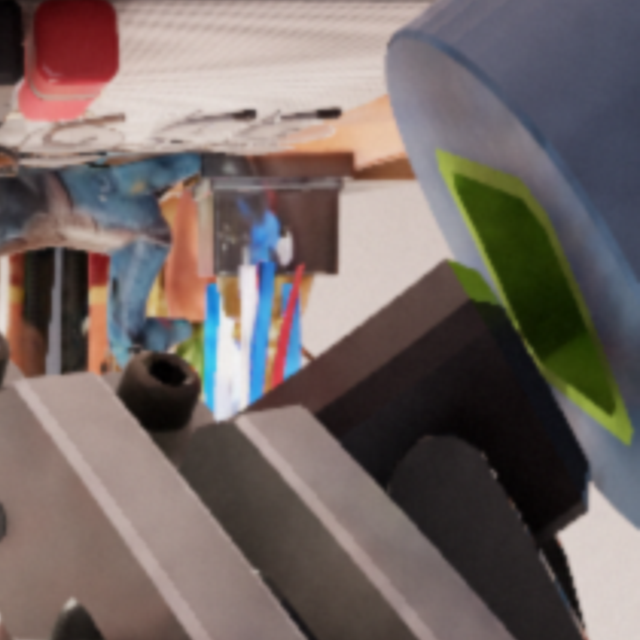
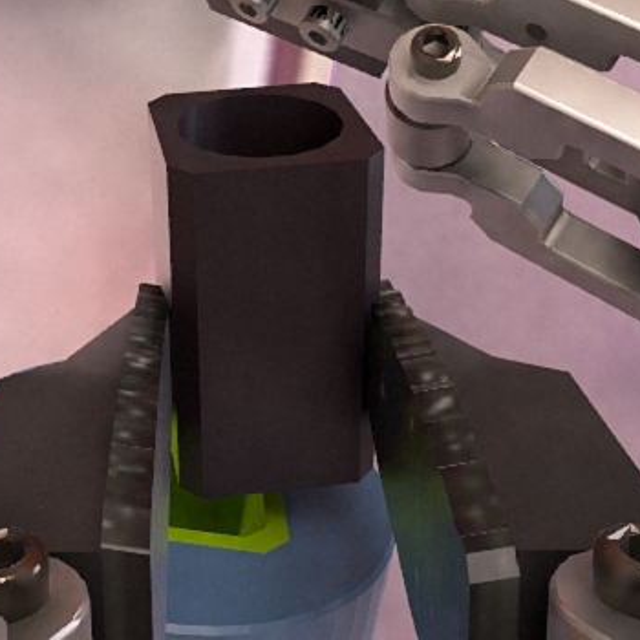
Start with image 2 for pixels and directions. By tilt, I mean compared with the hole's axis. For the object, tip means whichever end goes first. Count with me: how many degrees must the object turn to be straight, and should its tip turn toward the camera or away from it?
8 degrees, toward the camera.

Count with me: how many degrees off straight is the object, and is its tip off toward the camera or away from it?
8 degrees, away from the camera.

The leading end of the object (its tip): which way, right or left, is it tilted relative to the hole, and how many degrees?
Right, 9°

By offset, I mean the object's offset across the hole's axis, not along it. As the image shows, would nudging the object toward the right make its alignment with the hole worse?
Yes

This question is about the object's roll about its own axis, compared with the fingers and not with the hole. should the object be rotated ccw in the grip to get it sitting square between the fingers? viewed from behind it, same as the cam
no

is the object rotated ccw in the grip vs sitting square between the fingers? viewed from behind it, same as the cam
yes

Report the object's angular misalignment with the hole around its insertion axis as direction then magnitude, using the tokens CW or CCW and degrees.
CCW 8
